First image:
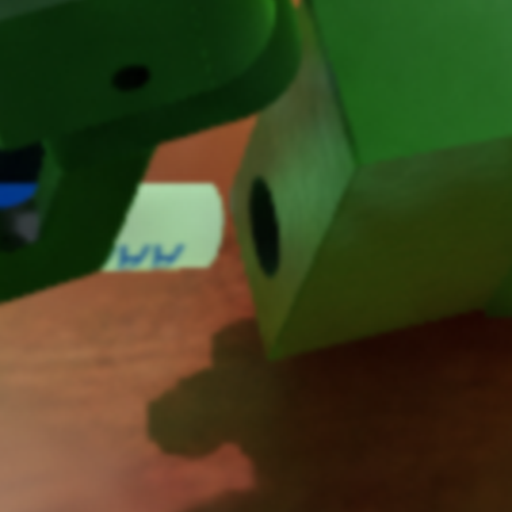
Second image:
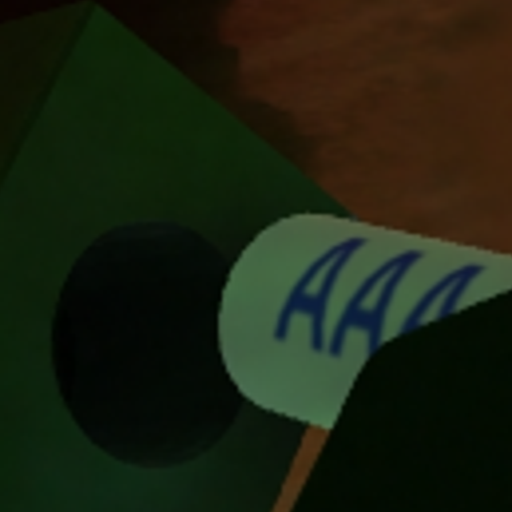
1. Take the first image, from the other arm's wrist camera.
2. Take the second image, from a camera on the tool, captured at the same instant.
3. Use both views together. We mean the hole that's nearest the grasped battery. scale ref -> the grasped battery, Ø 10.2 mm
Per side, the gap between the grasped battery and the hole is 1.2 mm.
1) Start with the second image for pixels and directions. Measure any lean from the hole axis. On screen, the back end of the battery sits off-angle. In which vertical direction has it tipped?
Down

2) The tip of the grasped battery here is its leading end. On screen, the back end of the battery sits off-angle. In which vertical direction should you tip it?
Up

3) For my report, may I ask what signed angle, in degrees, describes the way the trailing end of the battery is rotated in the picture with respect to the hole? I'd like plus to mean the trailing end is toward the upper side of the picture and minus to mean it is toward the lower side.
-13°

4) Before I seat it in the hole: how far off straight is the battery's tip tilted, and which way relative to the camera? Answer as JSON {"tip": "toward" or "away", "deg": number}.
{"tip": "away", "deg": 3}

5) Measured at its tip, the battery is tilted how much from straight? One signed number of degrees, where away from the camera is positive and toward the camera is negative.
+3°

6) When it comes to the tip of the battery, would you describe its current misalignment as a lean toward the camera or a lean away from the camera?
Away

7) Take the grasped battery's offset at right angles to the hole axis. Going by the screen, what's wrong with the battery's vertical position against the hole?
It's high

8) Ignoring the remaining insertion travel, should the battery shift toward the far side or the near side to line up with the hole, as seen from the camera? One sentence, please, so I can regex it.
It should shift toward the near side.
